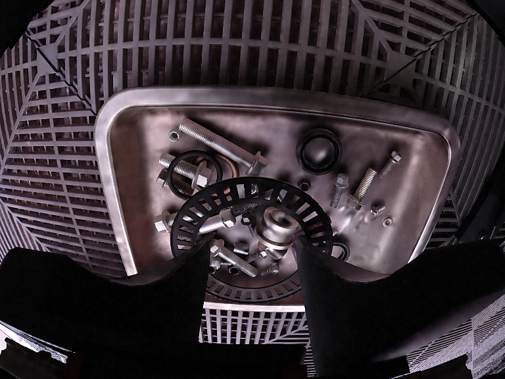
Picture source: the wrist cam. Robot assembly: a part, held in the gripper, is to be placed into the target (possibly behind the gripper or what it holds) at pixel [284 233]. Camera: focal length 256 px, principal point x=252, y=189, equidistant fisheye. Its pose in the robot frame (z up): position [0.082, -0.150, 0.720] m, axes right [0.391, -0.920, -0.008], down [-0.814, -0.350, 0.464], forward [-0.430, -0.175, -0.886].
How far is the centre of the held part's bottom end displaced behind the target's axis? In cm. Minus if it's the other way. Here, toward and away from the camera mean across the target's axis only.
-1.2
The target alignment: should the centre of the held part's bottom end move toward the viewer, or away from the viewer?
away
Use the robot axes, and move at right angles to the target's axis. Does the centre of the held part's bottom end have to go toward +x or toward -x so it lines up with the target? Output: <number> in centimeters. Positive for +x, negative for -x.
-0.1
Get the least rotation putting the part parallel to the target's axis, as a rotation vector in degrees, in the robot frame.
[0, -1, 0]
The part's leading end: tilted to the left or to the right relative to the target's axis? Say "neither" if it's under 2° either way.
neither
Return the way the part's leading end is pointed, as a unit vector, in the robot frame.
[-0.02, -0.01, -1.00]
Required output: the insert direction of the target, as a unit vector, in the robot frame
[0.00, 0.00, -1.00]
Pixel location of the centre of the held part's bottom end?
x=251, y=250
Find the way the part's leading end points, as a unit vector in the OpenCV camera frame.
[0.01, -0.45, 0.89]
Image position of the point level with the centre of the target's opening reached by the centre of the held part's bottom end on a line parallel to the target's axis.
x=251, y=221
